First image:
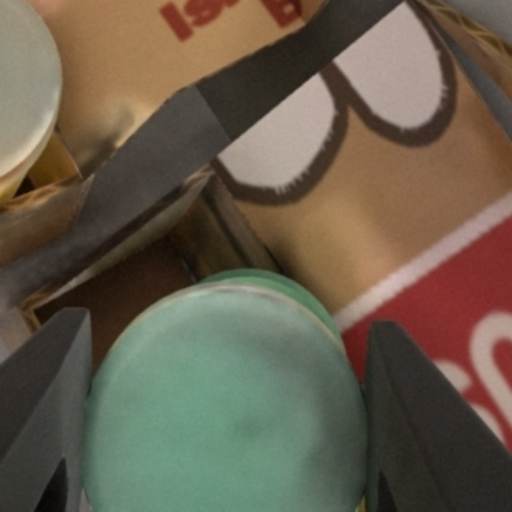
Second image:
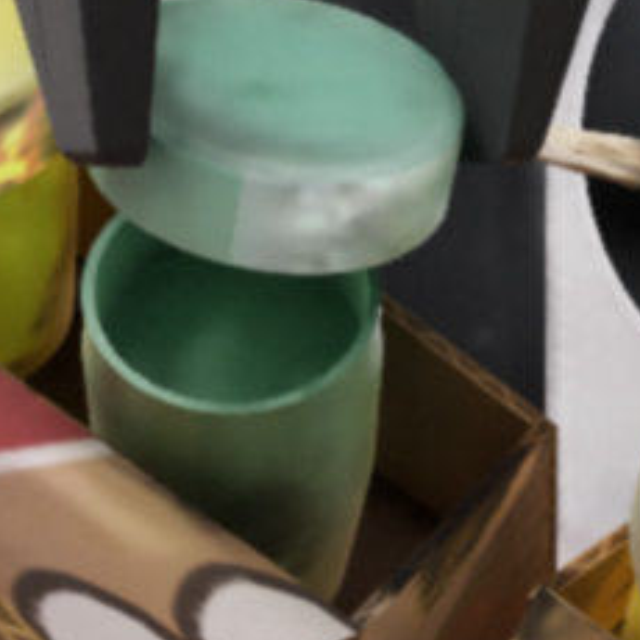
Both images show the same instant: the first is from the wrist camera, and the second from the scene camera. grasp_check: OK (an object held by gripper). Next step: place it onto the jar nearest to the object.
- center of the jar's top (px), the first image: (251, 374)
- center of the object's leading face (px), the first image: (226, 422)
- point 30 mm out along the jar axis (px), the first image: (325, 341)
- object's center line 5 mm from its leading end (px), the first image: (225, 434)
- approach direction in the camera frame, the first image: [-0.25, 0.43, 0.87]
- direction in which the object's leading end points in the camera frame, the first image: [-0.02, 0.17, 0.99]
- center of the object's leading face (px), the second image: (268, 170)
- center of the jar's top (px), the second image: (232, 288)
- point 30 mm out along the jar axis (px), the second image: (227, 54)
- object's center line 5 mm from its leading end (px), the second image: (276, 119)
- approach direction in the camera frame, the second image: [-0.11, 0.54, 0.83]
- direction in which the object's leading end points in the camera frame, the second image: [-0.22, 0.78, 0.58]
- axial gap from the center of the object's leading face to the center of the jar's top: 7.5 mm
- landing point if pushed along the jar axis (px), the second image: (268, 223)
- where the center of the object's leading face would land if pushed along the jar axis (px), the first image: (212, 426)
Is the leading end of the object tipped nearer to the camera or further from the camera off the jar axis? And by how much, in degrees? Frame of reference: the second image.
19.5° nearer
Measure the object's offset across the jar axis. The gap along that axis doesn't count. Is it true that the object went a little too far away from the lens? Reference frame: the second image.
Yes
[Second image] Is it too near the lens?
No
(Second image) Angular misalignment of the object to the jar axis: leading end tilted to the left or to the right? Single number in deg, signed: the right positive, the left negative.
-8.4
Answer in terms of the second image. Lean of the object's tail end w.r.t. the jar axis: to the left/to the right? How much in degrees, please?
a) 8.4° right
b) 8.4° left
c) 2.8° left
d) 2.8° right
a
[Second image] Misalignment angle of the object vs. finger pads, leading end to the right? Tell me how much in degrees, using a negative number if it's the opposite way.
0.5
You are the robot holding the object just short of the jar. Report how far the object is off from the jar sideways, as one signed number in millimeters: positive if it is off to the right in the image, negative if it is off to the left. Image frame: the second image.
+3.1 mm
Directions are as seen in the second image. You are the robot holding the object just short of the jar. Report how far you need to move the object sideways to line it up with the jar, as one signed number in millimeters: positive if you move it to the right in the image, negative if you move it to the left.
-3.1 mm
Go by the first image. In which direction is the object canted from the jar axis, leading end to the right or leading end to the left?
right
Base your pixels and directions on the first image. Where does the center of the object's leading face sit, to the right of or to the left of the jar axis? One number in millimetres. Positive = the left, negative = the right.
4.7
